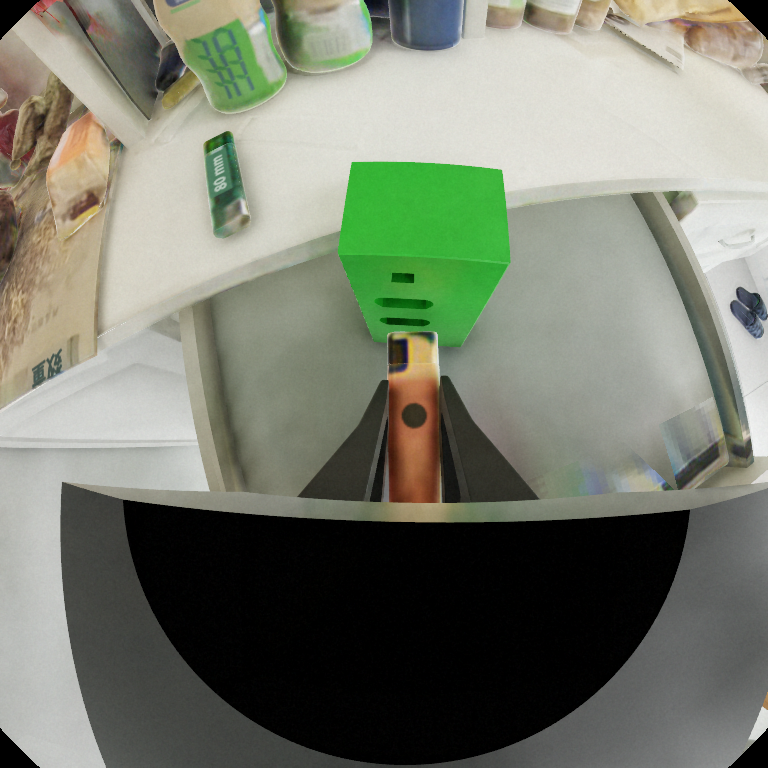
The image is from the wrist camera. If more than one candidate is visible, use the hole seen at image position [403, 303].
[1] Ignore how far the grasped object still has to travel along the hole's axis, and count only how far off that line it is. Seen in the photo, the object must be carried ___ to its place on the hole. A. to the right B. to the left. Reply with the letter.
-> B
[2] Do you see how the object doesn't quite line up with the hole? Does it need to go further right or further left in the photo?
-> It needs to go further left.
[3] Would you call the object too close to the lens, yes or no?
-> No
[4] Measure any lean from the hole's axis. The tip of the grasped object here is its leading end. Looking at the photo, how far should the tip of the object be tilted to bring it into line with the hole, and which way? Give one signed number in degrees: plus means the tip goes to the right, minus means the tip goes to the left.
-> 5°
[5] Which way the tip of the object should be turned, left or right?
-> It should be turned to the right.
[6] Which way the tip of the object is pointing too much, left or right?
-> It points too much to the left.
